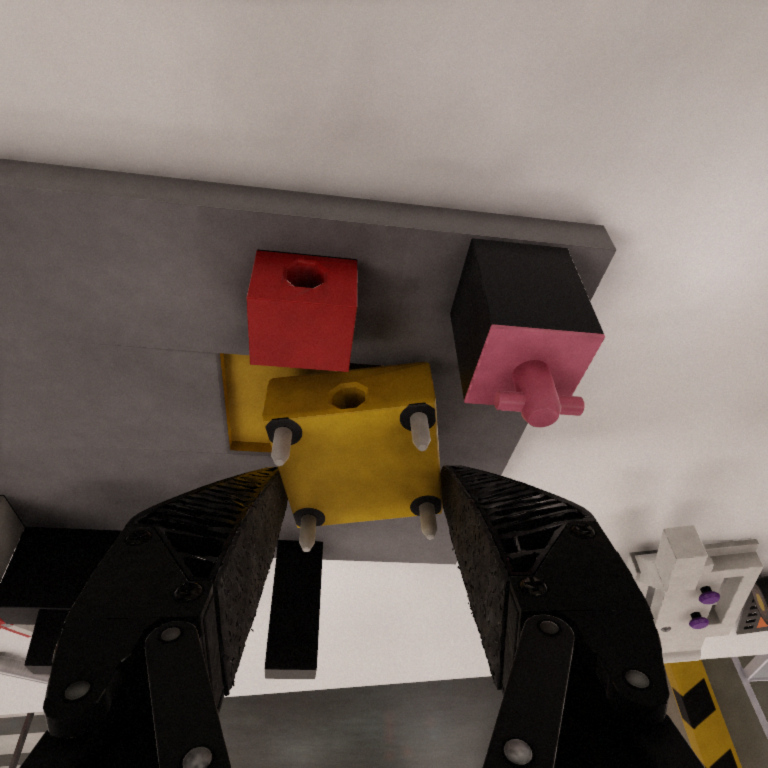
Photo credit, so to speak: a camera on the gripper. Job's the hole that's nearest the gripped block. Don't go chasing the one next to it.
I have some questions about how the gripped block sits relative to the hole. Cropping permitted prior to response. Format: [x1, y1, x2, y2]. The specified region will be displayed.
[110, 230, 570, 690]
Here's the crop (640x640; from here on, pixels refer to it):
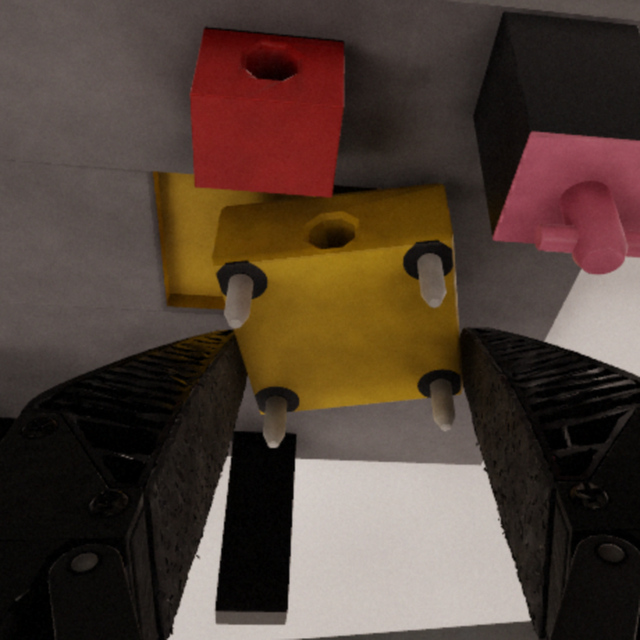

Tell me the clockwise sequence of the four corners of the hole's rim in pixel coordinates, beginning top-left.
[148, 172], [384, 190], [358, 321], [164, 311]

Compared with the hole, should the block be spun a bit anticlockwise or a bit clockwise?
clockwise

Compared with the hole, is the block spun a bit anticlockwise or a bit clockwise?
anticlockwise

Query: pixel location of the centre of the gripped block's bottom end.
[346, 273]

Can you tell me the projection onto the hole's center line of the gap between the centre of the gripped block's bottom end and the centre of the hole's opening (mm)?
5.4 mm

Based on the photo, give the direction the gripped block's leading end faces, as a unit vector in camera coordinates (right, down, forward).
[-0.04, -0.62, 0.79]

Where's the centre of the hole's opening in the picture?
[265, 255]

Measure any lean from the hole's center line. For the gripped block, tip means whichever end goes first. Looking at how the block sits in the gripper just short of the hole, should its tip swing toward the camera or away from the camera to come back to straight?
Its tip should swing 9° toward the camera.

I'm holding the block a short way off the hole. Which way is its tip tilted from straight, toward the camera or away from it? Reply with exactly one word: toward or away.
away

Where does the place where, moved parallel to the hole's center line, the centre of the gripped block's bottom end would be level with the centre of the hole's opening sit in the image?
[346, 254]

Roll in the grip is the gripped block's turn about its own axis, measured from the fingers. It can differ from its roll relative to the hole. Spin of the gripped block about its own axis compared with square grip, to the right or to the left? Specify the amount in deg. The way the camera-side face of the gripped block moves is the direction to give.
left, 7°

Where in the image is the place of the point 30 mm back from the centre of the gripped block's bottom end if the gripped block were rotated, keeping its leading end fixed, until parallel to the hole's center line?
[346, 393]

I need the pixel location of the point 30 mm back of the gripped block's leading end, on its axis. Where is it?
[347, 378]

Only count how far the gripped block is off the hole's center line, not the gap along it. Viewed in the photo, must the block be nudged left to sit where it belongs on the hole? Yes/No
Yes

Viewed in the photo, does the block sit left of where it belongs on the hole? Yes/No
No

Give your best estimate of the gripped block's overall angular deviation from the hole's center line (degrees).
9°
